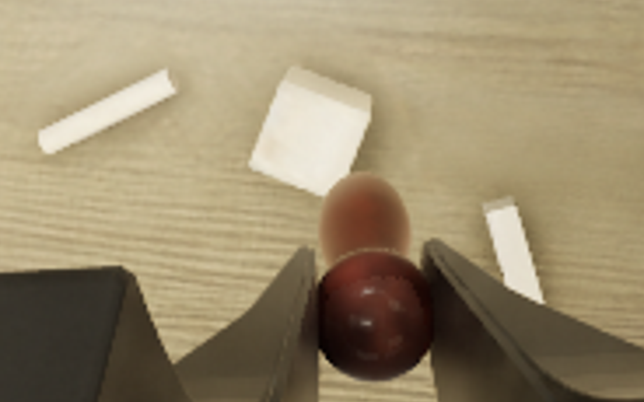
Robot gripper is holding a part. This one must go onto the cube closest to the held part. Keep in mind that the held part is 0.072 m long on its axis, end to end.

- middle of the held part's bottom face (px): (362, 211)
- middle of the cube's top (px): (309, 142)
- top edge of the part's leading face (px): (362, 170)
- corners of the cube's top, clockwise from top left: (281, 80), (371, 115), (336, 203), (247, 168)
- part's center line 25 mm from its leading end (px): (366, 243)
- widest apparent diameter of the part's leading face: 82 px
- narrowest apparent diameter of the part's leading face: 81 px
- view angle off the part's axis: 14 degrees

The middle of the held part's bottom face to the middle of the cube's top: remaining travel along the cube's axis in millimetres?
Hard to tell at this size: roughly 62 to 91 mm. A closer look would help.
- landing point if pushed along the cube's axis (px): (367, 129)

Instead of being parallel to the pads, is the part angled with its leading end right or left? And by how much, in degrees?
1 degree right

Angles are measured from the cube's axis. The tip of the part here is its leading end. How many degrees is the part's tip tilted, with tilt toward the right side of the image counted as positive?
-3°

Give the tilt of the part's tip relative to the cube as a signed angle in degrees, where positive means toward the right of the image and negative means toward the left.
-3°

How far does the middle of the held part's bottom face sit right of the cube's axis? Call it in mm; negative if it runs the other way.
17.7

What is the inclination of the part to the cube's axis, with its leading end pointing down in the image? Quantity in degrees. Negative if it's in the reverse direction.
6

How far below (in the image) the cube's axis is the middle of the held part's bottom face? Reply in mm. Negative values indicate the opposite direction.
-4.1
